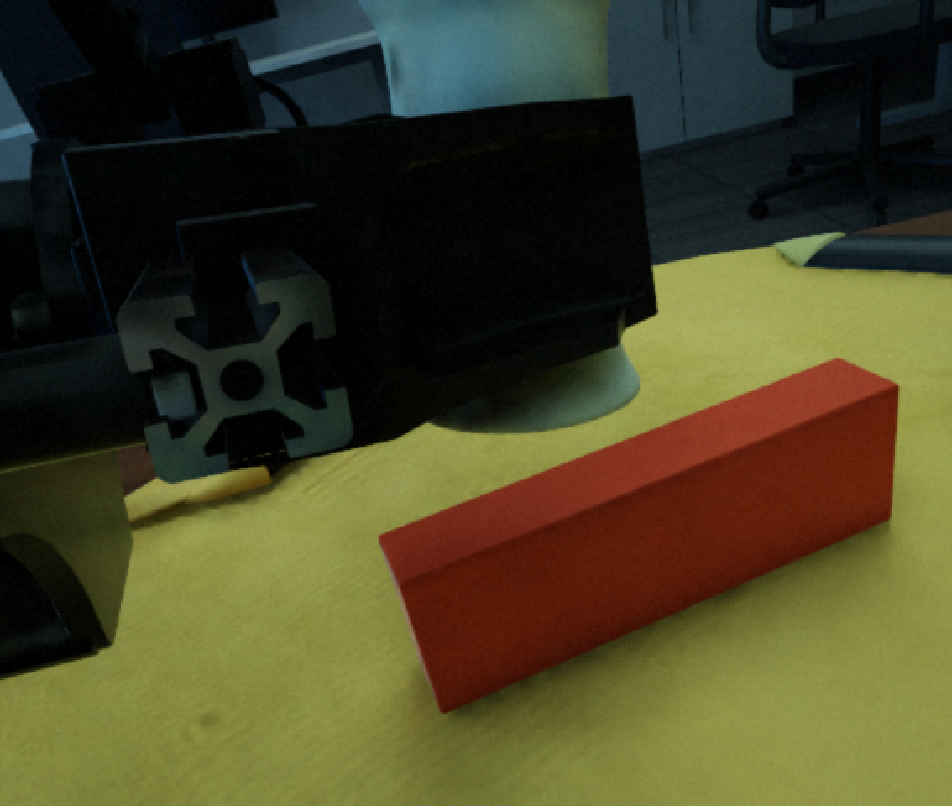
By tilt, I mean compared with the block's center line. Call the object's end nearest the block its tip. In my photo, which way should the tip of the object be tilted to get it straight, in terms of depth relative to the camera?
Away from the camera
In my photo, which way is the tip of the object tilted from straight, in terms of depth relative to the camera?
Toward the camera
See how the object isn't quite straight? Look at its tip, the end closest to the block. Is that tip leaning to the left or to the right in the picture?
Left
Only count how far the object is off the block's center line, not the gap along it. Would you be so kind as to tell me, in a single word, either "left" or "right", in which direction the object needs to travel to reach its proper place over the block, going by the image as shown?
right
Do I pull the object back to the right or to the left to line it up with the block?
right
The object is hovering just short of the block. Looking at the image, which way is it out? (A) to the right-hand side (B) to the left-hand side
B
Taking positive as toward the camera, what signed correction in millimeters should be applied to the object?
-17 mm
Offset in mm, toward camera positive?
17 mm
